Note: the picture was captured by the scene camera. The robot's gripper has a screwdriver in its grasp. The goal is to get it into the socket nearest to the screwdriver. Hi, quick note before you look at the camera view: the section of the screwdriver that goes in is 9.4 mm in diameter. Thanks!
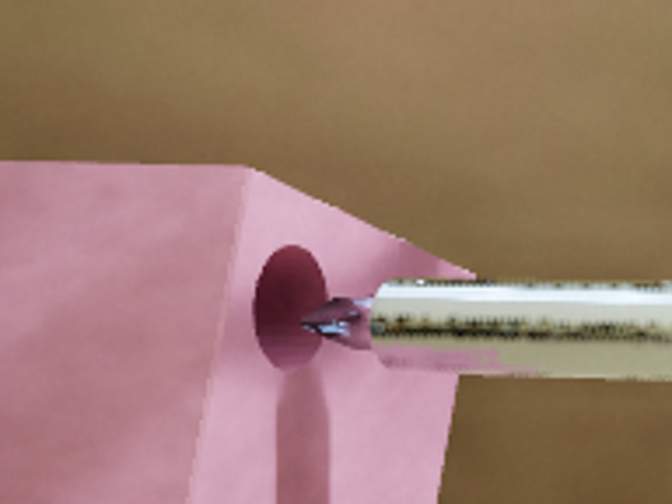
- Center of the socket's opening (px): [291, 308]
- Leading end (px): [303, 322]
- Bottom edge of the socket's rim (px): [288, 371]
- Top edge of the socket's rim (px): [293, 244]
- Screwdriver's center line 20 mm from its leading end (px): [468, 326]
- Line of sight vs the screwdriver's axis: 54 degrees
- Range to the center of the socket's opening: 64.2 cm
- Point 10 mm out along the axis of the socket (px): [373, 311]
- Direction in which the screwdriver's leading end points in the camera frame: [-0.85, -0.02, 0.53]

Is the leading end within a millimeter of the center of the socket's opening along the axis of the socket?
Yes
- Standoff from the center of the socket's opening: 0.3 mm
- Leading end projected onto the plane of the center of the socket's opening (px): [300, 322]

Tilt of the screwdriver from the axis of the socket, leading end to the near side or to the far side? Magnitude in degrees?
0 degrees

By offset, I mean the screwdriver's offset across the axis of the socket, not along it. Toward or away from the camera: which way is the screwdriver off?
Away from the camera

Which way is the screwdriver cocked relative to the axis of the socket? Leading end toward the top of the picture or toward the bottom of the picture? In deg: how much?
1 degree down
